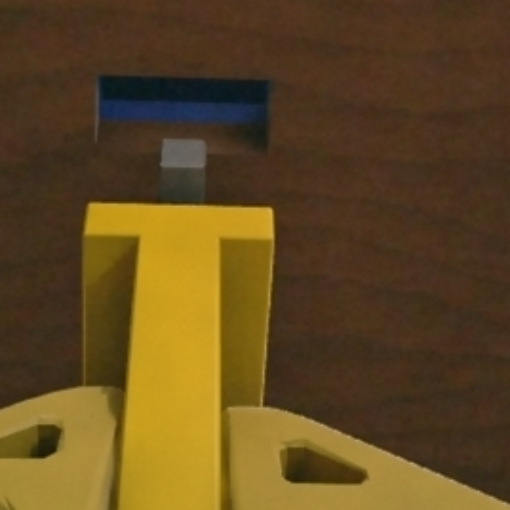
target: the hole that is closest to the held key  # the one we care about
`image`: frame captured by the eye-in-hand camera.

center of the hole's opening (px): (183, 115)
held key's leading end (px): (180, 212)
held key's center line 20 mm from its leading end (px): (174, 373)
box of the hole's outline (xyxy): [95, 76, 273, 153]
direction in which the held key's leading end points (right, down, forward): [-0.03, -0.45, 0.89]
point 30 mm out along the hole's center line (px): (179, 314)
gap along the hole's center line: 19.5 mm
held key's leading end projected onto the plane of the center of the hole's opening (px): (183, 95)
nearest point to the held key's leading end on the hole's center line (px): (181, 234)
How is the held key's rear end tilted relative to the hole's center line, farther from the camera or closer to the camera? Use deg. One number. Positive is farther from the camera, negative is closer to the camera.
0
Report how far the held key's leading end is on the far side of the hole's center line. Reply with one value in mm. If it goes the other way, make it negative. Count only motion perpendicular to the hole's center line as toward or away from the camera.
-2.4
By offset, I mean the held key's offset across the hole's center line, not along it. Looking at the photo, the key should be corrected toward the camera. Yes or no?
No
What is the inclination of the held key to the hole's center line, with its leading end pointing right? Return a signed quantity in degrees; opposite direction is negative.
1
